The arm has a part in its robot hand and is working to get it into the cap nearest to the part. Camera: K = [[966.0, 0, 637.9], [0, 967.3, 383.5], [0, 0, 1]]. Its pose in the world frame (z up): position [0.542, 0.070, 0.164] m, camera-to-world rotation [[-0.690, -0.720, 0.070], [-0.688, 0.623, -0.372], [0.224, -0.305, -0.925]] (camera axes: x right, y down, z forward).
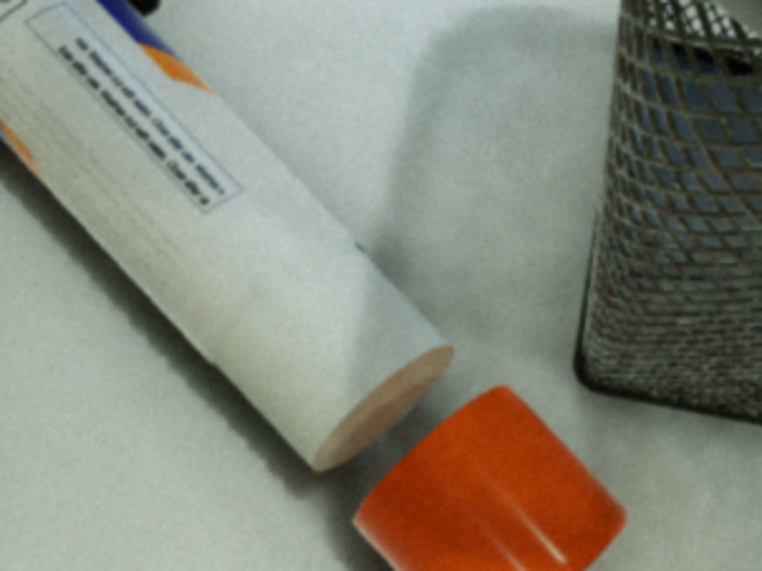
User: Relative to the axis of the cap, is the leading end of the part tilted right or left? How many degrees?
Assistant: 0°
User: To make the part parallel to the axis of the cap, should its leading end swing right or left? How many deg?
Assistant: 0°
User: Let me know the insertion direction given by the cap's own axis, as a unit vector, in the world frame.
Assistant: [-1.00, 0.00, 0.00]
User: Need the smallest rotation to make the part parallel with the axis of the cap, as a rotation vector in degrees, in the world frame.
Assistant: [0, 0, 0]
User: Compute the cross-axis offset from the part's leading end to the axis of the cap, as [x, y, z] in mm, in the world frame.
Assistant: [0.0, -0.2, 1.7]
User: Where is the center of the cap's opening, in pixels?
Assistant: (433, 453)
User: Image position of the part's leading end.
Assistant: (385, 408)
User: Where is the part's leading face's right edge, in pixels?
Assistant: (453, 348)
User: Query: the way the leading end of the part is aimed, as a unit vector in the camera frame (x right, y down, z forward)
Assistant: [0.69, 0.72, -0.07]
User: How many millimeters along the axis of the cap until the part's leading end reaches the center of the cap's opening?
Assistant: 9.3 mm
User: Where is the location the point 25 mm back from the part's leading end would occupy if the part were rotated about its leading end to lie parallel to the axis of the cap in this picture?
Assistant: (265, 278)
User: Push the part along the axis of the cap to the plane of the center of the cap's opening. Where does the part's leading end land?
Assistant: (431, 457)
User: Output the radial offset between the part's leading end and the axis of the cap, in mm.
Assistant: 1.7
